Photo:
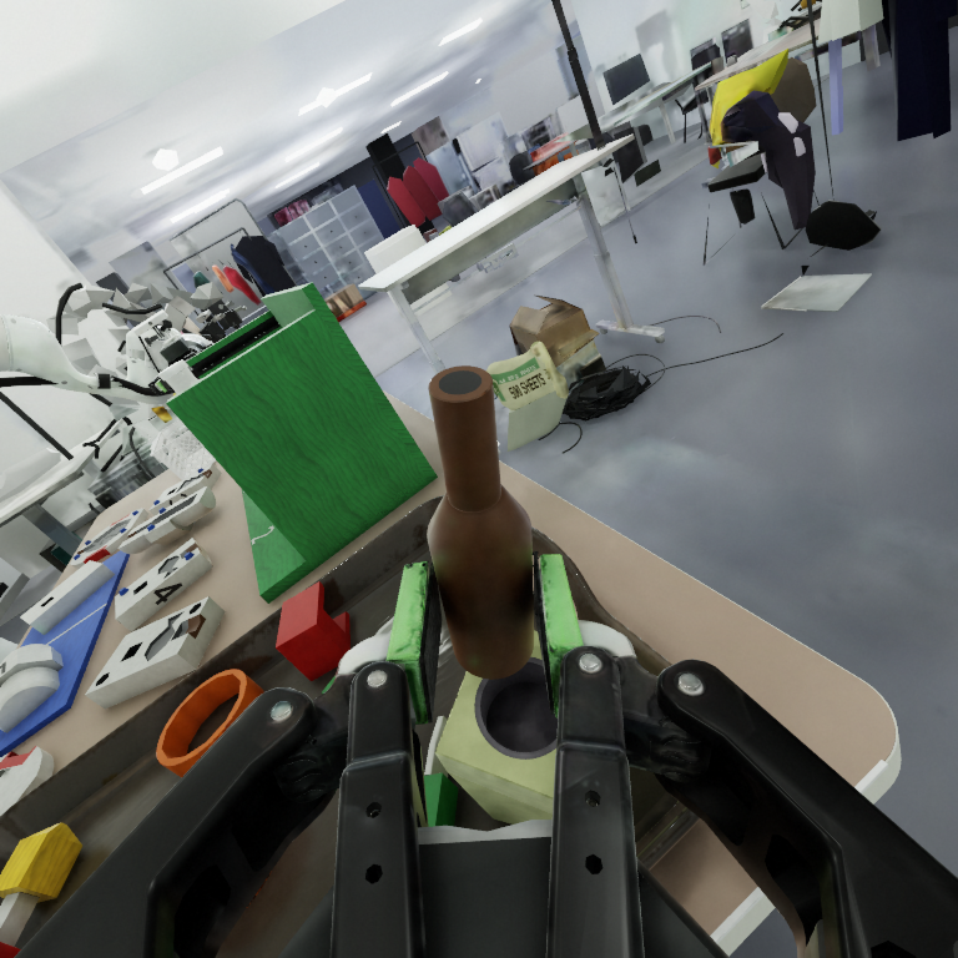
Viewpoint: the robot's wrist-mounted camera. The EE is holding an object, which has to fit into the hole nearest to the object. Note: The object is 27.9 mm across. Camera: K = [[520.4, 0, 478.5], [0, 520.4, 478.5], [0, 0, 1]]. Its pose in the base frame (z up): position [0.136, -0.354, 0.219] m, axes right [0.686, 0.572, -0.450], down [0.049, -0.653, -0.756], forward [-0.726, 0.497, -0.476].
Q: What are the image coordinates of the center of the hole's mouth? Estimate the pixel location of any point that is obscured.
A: (523, 704)

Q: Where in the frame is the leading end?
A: (493, 640)

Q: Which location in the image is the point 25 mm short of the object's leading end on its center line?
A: (488, 599)

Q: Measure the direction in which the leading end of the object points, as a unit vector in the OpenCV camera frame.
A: [0.08, 0.73, 0.68]

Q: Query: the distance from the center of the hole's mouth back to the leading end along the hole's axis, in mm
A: 23.5

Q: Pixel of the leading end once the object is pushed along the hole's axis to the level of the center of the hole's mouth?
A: (499, 667)

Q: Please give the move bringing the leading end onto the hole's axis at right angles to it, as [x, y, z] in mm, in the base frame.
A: [13.4, -6.5, -6.3]

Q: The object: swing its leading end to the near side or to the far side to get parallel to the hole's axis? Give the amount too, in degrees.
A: 4° to the far side

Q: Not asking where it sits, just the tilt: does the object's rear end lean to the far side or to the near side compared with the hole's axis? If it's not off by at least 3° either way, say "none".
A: Far side

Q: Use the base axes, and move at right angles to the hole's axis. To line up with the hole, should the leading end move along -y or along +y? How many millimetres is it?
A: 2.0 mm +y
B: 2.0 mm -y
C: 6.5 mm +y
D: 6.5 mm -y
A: D

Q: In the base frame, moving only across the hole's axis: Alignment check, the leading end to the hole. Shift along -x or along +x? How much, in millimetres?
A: 13.4 mm +x

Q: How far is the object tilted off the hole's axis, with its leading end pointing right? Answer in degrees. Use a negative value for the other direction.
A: -2

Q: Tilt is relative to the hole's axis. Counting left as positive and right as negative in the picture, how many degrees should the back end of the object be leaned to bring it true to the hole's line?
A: 2°

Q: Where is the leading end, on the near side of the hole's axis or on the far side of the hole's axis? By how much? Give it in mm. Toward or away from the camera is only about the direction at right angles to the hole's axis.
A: 14.9 mm to the far side

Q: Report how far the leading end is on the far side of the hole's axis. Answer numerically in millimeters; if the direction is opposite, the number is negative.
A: +14.9

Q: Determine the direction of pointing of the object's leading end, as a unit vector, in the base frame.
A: [-0.40, -0.09, -0.91]
